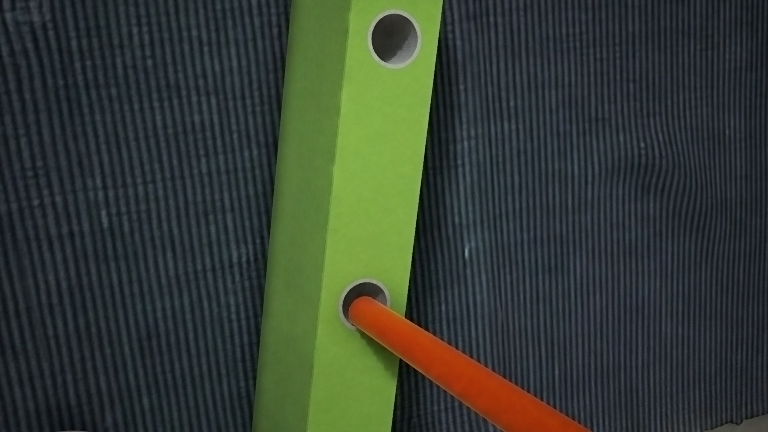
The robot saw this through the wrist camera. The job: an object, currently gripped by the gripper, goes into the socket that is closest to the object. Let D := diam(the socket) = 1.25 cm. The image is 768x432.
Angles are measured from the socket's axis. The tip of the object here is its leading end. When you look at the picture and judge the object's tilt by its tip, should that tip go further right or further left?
The tip should go further right.
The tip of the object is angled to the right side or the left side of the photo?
It is angled to the left side.
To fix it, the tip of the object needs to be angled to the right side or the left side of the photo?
It needs to be angled to the right side.
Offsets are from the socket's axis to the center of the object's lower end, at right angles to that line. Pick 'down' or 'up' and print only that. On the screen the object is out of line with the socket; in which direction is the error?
down
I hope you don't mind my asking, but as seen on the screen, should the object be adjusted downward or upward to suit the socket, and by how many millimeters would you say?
Upward, 1.3 mm
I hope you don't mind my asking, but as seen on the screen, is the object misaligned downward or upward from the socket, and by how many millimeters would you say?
Downward, 1.3 mm
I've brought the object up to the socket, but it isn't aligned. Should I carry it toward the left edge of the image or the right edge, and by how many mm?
The right edge, 0.9 mm
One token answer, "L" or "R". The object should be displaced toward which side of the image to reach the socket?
R
